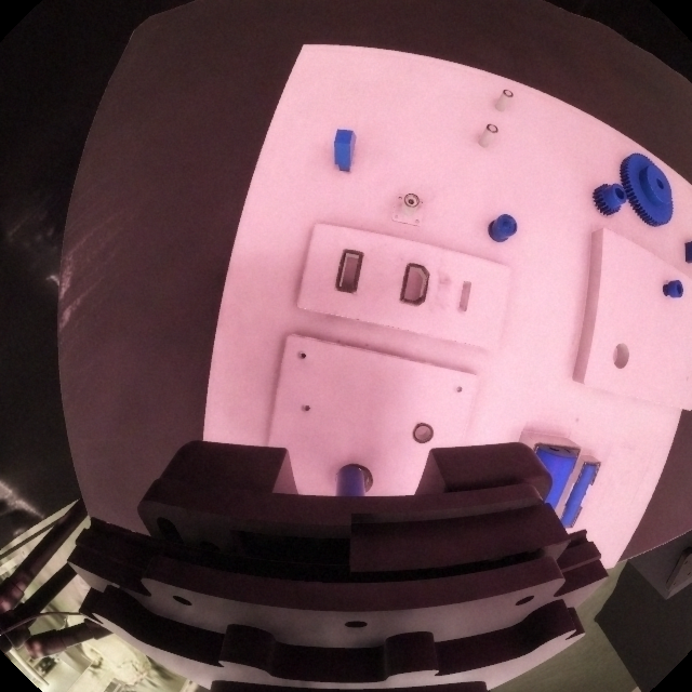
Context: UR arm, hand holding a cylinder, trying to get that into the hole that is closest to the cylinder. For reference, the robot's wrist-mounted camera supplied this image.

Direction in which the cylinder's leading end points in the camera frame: [0.01, -0.09, 1.00]
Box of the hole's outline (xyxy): [340, 467, 368, 491]
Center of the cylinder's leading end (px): [350, 477]
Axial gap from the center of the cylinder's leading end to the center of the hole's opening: 0.23 cm
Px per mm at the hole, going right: 1.7
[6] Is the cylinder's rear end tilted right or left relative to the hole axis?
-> Right
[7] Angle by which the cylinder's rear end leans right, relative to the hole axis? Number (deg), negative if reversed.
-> 4.1
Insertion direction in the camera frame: [0.08, -0.07, 0.99]
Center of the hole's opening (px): [354, 480]
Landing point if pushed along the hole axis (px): [350, 475]
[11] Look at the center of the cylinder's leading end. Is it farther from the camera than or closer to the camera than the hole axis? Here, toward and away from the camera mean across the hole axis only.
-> Closer
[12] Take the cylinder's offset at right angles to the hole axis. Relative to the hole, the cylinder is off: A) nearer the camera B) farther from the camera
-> A
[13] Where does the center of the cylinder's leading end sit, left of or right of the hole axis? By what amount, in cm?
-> 0.28 cm left
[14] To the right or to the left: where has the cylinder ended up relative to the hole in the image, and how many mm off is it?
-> To the left, 2.8 mm
